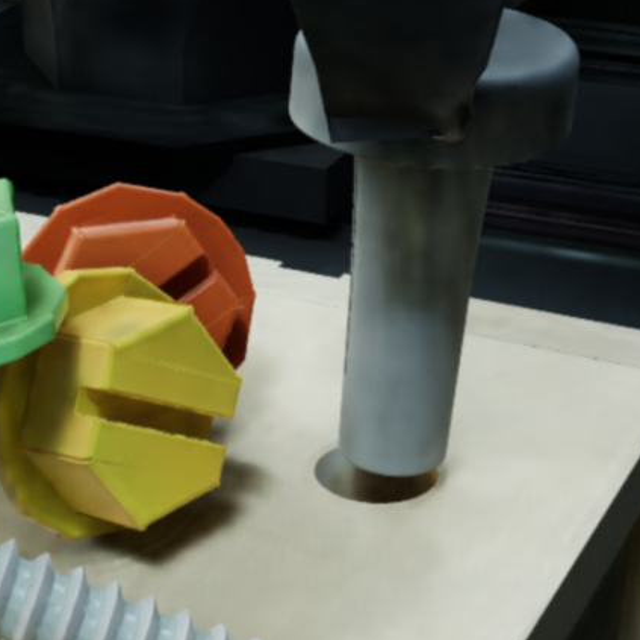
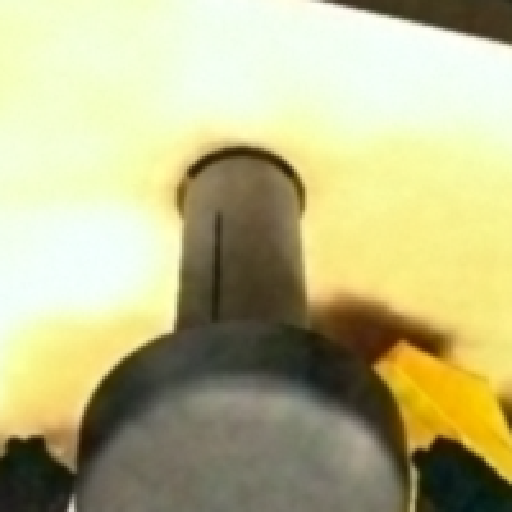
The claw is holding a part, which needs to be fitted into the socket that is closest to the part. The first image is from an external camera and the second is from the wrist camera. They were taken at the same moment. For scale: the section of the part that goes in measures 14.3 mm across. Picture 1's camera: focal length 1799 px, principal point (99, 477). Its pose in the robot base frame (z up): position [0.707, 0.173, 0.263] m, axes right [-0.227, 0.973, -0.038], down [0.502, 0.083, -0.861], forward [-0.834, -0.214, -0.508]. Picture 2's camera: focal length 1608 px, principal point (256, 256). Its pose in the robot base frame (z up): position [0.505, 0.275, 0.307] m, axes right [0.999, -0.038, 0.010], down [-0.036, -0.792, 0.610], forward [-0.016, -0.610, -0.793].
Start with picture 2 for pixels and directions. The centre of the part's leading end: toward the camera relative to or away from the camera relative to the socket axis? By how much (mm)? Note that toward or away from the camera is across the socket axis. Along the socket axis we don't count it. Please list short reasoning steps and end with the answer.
Picture 2: leading end at (241, 204), socket at (241, 200)
Picture 1: leading end at (391, 450), socket at (375, 471)
Let g be the gap along the axis, d the offset away from picture 2's camera, and s the offset to the right in picture 2
s ≈ 0.1 mm
In picture 2 it looks 0.4 mm out along the axis: 0.58 g + 0.81 d = 0.4
In picture 1 it looks 2.8 mm out along the axis: 0.86 g + 0.06 d - 0.5 s = 2.8
Solving: g = 3.5 mm, d = -2.0 mm
Answer: Toward, 2.0 mm

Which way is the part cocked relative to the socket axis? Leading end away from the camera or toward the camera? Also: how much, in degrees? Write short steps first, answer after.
If it were straight, the part would be seen about 36° from end-on
It's seen about 33° from end-on
Its back end leans 36 - 33 = 3° toward the camera, so its leading end points away from the camera
Answer: Away, 3 deg
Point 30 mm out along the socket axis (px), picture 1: (385, 260)
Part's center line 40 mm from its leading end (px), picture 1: (423, 159)
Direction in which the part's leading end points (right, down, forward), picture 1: [-0.01, 0.85, 0.52]
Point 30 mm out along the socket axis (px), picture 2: (241, 358)
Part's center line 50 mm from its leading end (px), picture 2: (242, 481)
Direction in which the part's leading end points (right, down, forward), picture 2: [-0.01, -0.57, 0.82]
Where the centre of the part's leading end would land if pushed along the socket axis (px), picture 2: (241, 188)
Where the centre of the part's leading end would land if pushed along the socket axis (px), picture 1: (390, 472)
